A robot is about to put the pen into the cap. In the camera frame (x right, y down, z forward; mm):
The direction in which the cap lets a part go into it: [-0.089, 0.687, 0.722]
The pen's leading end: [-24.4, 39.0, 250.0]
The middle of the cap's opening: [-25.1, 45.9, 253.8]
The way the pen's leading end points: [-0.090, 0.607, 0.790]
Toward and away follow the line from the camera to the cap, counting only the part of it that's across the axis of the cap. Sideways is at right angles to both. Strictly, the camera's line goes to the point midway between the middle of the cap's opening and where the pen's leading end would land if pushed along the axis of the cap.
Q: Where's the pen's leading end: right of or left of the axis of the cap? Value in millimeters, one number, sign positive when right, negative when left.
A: 0

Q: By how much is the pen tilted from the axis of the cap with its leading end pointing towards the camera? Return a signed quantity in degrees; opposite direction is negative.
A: -6.0

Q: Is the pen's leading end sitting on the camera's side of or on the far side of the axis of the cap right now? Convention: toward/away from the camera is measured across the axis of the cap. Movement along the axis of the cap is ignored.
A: Far side
